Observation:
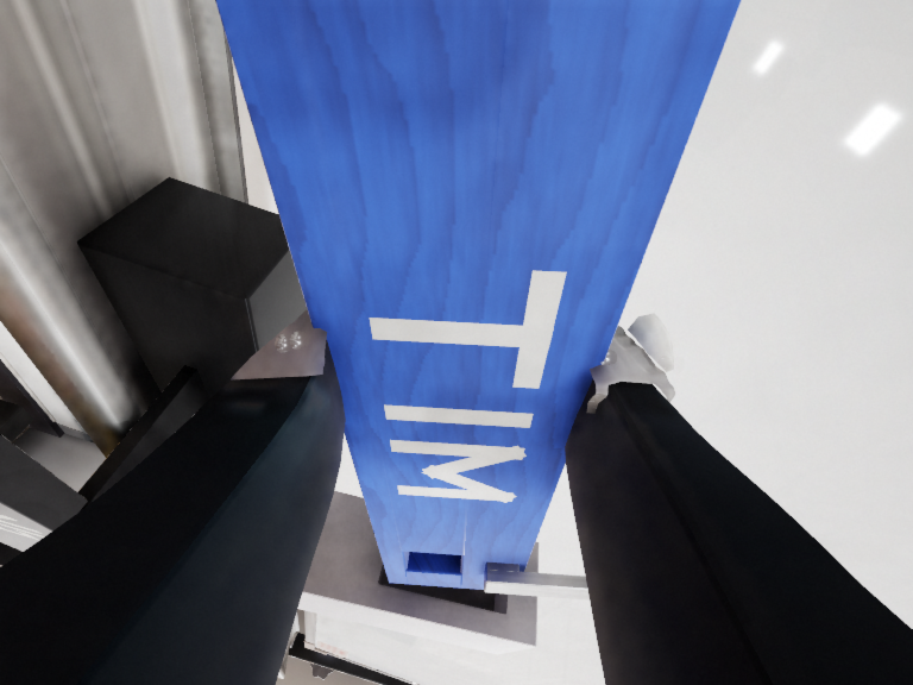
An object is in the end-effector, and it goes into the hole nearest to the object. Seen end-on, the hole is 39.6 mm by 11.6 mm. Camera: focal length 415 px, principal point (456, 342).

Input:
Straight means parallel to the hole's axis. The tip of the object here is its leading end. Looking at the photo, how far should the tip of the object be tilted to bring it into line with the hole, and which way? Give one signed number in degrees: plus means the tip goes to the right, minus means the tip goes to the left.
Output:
-13°

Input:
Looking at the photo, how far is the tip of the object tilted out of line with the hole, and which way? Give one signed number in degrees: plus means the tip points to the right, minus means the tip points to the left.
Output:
13°

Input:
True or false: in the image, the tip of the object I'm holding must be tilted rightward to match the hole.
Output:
False

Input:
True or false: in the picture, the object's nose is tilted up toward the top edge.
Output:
False

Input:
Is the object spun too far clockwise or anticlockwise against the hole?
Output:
anticlockwise

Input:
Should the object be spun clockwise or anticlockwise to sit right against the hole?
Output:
clockwise
